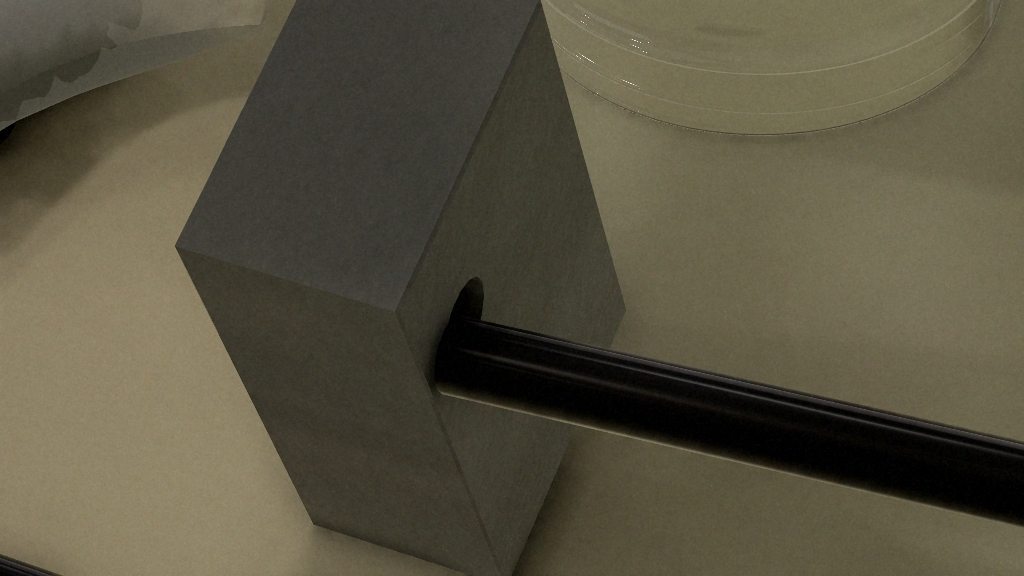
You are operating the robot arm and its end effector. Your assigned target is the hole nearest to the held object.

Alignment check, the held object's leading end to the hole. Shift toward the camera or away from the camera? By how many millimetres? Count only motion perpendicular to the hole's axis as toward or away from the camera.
Away, 4.2 mm
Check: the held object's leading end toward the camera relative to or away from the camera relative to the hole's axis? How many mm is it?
Toward, 4.2 mm
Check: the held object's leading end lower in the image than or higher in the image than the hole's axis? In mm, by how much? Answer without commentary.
Lower, 5.0 mm
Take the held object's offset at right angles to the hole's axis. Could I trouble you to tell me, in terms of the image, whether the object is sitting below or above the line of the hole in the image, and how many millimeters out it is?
Below, 5.0 mm
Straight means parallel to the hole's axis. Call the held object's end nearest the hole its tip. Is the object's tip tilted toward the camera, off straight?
No.
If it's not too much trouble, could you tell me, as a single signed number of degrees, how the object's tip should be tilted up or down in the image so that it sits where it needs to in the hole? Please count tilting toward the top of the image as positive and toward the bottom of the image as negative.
+3.7°
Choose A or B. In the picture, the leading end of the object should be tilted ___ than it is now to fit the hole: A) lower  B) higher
B
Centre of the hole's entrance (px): [464, 322]
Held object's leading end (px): [450, 354]
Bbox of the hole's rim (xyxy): [444, 276, 483, 368]
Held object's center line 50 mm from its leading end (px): [779, 429]
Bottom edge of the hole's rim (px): [450, 369]
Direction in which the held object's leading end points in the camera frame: [-0.92, -0.20, 0.34]
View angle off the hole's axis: 71.4°
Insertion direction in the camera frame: [-0.91, -0.27, 0.31]
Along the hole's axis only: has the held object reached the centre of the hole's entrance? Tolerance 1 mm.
Yes
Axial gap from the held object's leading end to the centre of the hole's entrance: 0.9 mm
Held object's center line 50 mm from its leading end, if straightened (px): [777, 453]
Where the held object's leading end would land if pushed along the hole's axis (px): [445, 353]
